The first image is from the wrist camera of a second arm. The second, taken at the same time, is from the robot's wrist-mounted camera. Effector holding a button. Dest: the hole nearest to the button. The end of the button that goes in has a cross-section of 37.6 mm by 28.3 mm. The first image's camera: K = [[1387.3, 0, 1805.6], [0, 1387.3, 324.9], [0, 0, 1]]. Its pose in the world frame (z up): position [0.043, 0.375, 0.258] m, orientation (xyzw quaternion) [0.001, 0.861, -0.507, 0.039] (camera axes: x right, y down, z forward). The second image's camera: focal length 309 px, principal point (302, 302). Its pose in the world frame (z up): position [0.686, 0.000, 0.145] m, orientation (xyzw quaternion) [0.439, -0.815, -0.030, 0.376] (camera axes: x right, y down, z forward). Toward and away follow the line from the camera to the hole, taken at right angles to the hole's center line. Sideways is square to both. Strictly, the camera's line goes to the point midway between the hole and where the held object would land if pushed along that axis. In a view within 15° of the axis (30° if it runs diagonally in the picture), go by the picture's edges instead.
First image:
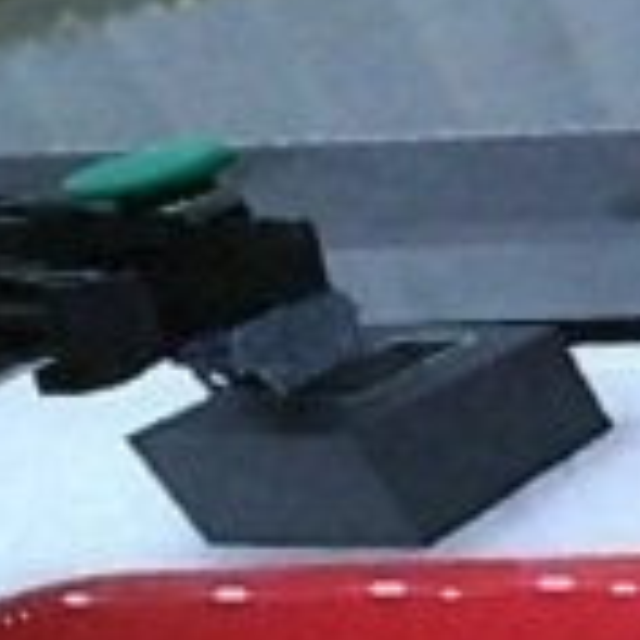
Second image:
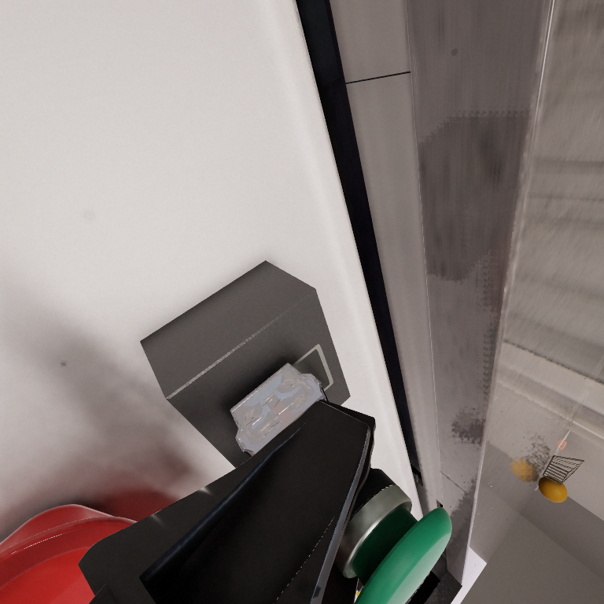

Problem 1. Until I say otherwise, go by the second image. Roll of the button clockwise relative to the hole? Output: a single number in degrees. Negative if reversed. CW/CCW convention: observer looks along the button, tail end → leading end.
-2

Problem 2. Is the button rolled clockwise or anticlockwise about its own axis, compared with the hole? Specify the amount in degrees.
2° anticlockwise
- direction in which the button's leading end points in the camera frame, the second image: [-0.57, -0.39, 0.72]
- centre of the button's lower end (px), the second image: (272, 402)
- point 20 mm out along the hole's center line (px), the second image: (319, 418)

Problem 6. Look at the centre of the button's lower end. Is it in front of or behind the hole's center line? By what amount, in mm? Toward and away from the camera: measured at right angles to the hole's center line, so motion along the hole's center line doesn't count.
15 mm in front

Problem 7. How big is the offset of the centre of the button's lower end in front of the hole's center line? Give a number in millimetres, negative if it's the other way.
+15

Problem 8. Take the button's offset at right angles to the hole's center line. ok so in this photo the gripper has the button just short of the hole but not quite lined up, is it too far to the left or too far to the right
too far to the left

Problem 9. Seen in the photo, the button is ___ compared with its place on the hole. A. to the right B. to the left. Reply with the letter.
B
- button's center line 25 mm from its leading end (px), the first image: (245, 303)
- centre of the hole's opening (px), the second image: (294, 392)

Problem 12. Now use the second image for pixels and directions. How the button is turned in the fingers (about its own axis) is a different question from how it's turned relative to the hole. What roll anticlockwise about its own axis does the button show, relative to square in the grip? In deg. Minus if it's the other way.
+6
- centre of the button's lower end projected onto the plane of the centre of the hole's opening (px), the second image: (264, 393)
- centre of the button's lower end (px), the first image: (292, 369)

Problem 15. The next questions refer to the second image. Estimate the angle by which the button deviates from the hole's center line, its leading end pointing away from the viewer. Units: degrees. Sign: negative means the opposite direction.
0
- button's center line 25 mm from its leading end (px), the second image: (305, 444)
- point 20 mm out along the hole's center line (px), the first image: (343, 315)
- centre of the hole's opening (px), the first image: (377, 367)

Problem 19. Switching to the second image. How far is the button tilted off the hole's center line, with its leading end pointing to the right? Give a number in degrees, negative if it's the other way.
+1
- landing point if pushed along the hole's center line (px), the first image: (304, 386)
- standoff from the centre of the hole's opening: 7 mm
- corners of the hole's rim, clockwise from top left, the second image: (249, 402), (316, 347), (330, 383), (272, 434)

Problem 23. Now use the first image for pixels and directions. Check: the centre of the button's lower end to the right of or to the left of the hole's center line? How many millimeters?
18 mm left

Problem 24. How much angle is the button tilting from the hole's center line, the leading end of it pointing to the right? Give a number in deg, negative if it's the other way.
+1

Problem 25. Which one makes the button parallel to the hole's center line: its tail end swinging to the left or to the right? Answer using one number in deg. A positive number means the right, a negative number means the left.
+1
